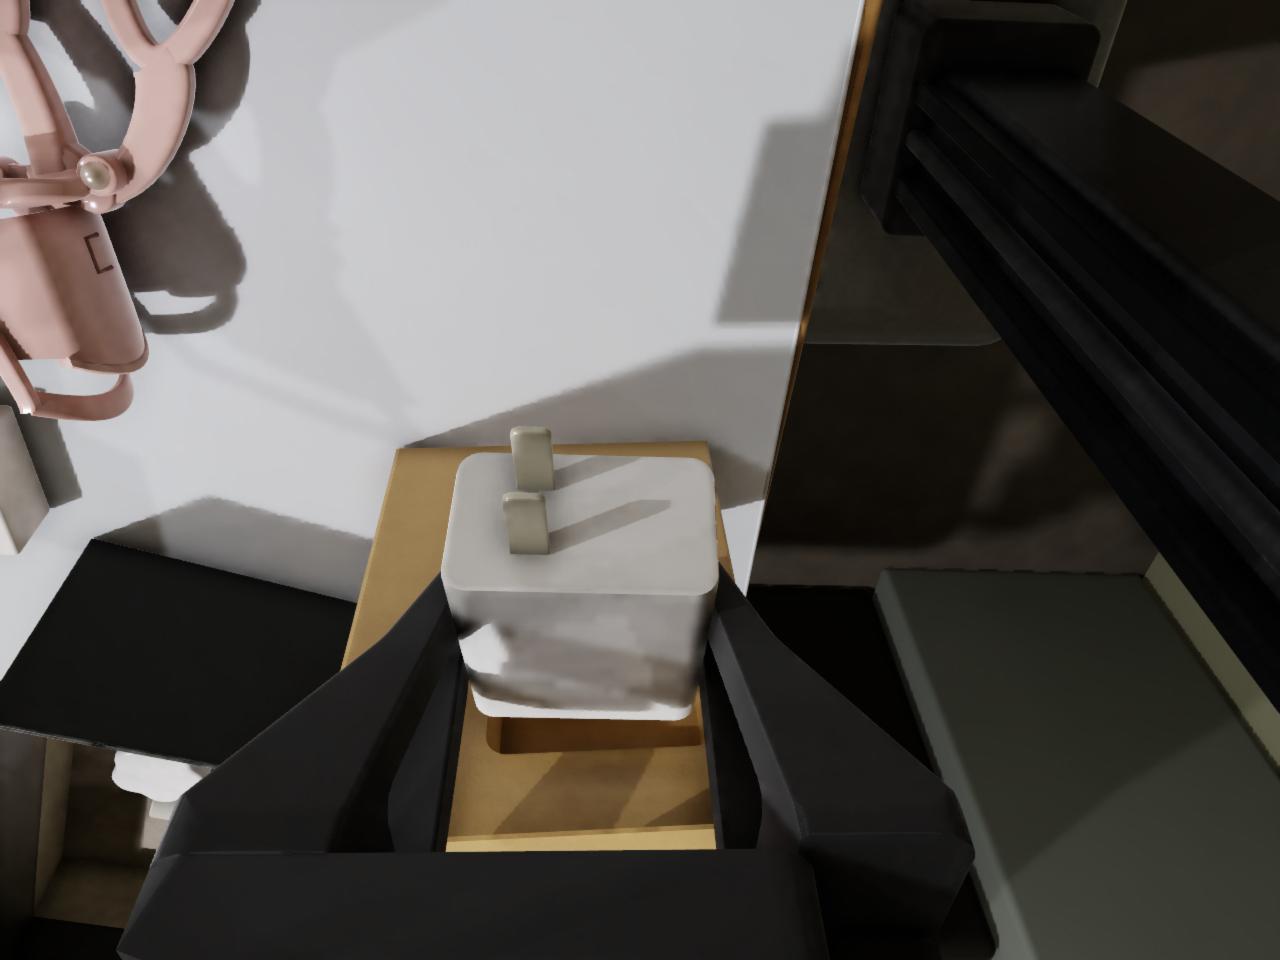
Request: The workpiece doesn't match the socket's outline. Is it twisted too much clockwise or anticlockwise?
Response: clockwise
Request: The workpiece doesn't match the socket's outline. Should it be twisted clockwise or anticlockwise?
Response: anticlockwise
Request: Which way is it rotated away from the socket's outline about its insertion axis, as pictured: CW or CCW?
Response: CW
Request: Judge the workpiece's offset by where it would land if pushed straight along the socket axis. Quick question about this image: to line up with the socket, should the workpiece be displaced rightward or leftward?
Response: It should be displaced rightward.
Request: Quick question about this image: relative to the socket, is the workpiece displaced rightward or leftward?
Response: It's displaced leftward.
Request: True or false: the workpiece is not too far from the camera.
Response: True
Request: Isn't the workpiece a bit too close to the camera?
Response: Yes
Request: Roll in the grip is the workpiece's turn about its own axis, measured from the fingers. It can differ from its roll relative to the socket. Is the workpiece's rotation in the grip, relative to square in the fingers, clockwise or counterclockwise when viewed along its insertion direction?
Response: Clockwise
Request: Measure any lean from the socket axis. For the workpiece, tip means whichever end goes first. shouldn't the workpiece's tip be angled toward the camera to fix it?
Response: yes
